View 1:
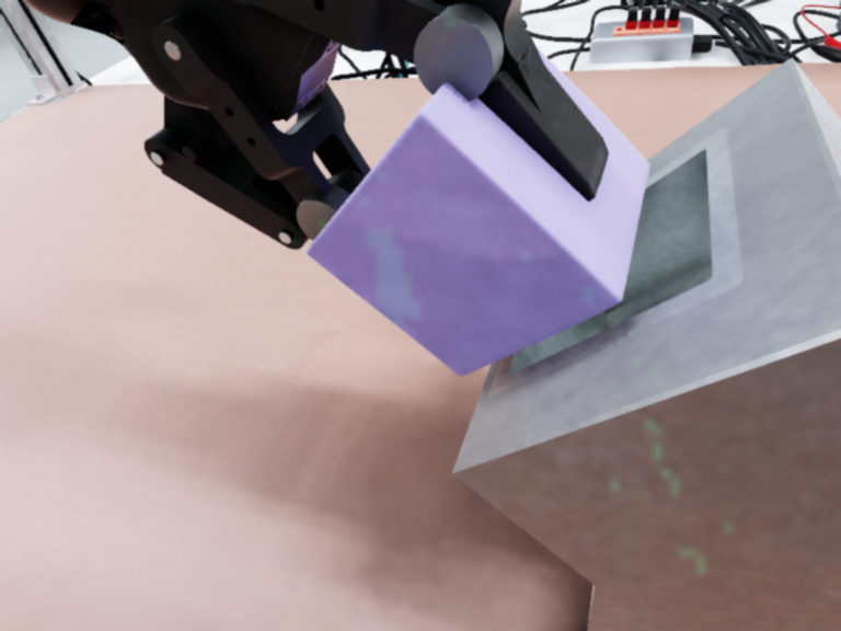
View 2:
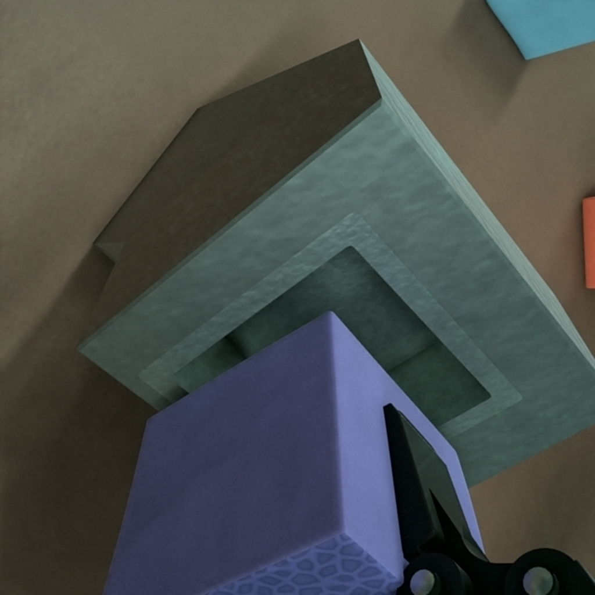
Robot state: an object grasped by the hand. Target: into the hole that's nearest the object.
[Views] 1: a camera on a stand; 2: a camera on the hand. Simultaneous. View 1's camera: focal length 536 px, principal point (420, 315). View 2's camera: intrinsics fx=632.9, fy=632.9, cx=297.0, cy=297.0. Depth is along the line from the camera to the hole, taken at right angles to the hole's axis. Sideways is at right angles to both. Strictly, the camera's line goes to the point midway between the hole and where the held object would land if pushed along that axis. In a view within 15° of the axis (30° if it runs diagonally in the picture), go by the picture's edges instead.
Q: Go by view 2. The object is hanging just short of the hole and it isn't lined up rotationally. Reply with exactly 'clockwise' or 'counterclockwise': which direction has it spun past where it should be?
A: clockwise
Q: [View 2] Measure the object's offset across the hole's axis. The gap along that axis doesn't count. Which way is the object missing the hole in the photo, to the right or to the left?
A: It's missing it to the left.
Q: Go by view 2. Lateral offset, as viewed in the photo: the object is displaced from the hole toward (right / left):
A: Left
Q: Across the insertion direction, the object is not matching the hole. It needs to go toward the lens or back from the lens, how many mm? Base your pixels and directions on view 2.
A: Toward the lens, 10.6 mm.
